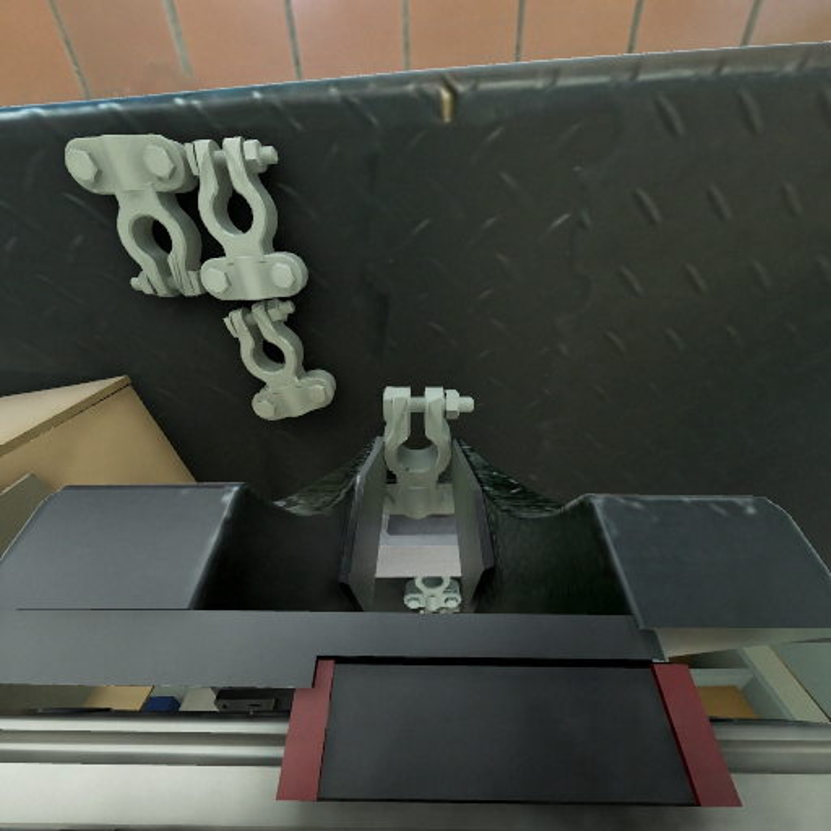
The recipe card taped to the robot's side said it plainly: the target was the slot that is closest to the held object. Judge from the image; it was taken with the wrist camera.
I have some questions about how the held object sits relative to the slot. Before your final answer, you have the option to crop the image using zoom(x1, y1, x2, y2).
zoom(280, 370, 480, 570)
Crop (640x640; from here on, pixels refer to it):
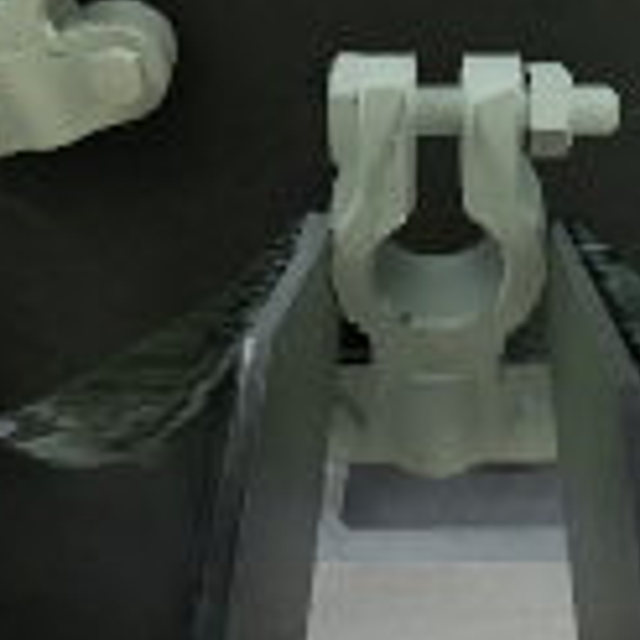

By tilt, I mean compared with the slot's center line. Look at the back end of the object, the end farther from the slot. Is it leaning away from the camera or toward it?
Away

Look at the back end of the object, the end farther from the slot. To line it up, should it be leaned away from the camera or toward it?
Toward it
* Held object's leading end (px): x=435, y=435
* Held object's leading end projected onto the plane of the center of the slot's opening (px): x=436, y=477

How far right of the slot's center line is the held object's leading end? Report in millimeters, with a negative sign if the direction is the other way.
-7.5

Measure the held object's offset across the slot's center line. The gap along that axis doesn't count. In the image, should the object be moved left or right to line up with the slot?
Right

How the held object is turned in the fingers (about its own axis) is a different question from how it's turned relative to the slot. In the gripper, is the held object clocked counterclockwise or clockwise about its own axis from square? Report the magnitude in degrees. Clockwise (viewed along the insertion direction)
Counterclockwise, 1 deg

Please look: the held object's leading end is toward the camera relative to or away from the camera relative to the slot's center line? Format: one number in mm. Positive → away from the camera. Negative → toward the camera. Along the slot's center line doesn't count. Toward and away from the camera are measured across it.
-1.0
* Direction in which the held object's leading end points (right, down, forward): [0.00, 0.85, 0.53]
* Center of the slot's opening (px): x=484, y=472
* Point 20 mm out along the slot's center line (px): x=488, y=404
